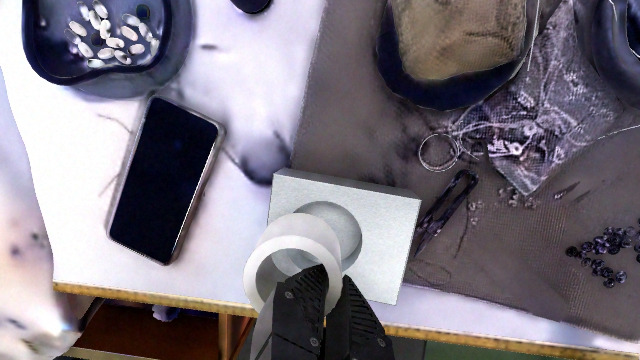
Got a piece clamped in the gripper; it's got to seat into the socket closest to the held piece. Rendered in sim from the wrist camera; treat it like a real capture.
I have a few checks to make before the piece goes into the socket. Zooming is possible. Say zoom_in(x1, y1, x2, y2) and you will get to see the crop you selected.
zoom_in(220, 140, 410, 330)
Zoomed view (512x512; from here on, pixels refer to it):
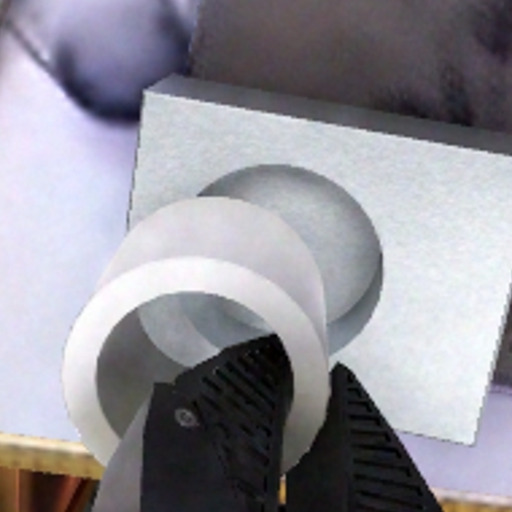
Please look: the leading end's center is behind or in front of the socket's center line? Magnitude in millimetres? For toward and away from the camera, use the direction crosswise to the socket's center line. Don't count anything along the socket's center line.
behind, 7.3 mm
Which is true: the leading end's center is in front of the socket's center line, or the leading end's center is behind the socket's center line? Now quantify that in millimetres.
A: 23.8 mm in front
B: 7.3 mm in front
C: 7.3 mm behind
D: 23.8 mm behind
C
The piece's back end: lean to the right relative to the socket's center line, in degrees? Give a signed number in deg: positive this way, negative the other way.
4
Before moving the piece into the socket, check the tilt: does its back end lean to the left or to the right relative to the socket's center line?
right
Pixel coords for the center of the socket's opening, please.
[275, 268]
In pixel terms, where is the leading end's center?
[214, 299]
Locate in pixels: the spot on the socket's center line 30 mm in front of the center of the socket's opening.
[265, 309]
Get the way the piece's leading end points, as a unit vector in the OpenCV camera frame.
[0.04, -0.20, 0.98]
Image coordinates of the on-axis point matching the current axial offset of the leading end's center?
[269, 293]
